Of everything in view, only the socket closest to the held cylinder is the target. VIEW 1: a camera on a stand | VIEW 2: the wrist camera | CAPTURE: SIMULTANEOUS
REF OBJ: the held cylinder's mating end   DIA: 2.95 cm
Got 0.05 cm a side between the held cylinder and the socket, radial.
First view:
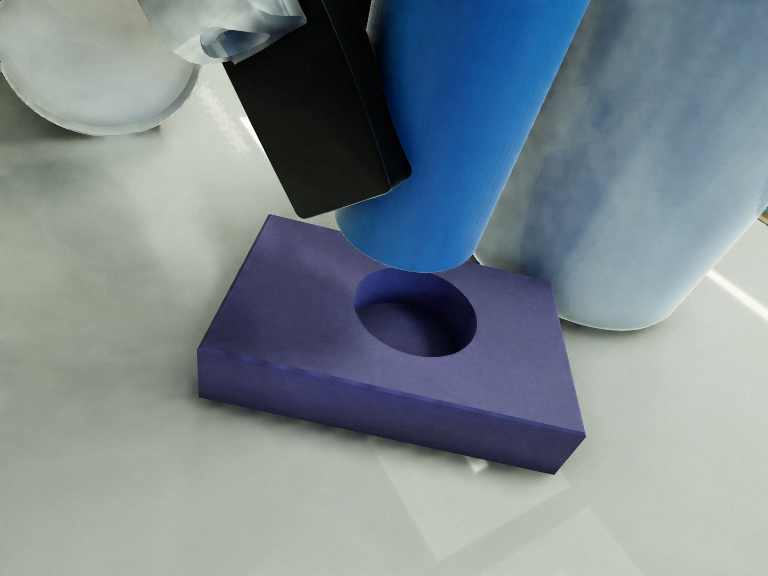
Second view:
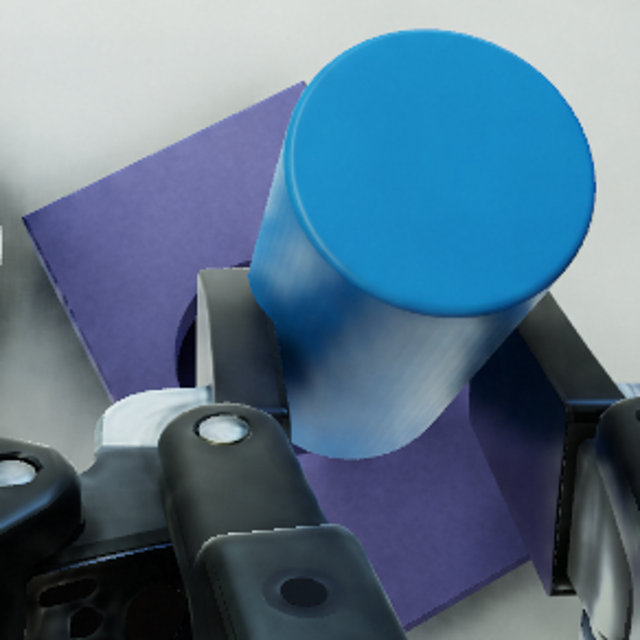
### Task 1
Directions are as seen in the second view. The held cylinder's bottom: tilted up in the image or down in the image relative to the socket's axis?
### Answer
down
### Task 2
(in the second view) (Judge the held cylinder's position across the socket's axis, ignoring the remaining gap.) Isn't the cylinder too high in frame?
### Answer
No
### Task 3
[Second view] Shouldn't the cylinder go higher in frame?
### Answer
Yes
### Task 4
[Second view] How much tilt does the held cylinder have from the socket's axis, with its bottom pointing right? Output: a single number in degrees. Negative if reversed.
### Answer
-3
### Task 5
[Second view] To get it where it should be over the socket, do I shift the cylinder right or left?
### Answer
left
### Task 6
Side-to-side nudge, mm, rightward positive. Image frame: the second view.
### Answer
-8 mm
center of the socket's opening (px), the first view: (416, 308)
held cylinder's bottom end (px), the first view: (406, 222)
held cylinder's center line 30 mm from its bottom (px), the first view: (451, 77)
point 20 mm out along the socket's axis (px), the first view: (439, 241)
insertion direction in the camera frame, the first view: [-0.21, 0.74, 0.64]
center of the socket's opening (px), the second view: (275, 354)
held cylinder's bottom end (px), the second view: (344, 347)
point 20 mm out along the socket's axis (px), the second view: (282, 319)
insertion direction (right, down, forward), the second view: [0.00, 0.39, 0.92]
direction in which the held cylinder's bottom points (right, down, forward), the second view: [-0.07, 0.43, 0.90]
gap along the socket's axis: 25 mm
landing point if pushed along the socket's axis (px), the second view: (328, 389)
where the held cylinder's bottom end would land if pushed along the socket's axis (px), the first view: (380, 312)
